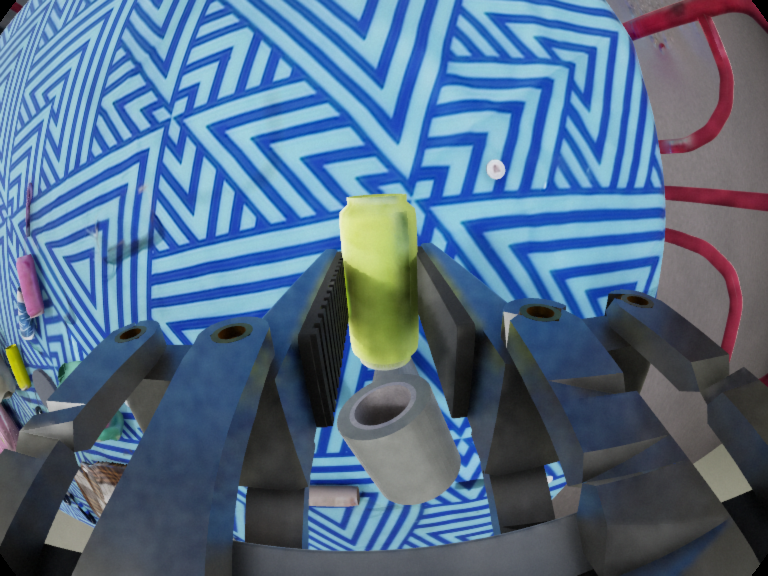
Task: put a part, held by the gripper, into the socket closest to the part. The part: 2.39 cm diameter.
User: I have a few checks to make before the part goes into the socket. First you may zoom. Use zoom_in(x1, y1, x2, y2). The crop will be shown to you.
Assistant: zoom_in(220, 110, 620, 510)
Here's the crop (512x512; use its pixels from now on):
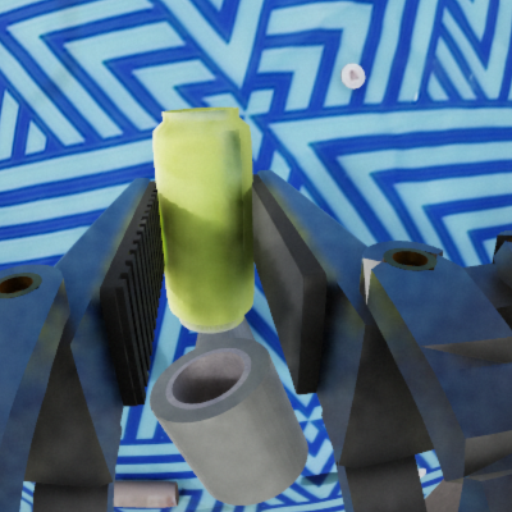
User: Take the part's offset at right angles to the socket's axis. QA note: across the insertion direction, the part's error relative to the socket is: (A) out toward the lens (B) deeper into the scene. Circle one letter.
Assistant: A
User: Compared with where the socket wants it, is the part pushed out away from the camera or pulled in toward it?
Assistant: Pulled in
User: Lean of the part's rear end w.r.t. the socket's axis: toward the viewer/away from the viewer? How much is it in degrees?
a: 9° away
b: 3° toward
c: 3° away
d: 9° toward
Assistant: d
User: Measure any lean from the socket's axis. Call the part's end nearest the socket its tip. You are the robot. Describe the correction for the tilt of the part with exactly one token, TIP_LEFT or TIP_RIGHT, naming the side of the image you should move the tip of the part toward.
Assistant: TIP_RIGHT
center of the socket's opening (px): [207, 376]
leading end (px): [211, 315]
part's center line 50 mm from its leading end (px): [201, 134]
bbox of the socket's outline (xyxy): [172, 352, 244, 403]
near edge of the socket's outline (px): [216, 397]
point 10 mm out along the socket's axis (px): [194, 352]
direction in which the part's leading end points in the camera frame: [0.05, 0.94, 0.33]
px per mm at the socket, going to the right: 3.2
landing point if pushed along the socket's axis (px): [239, 372]
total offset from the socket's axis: 10.9 mm
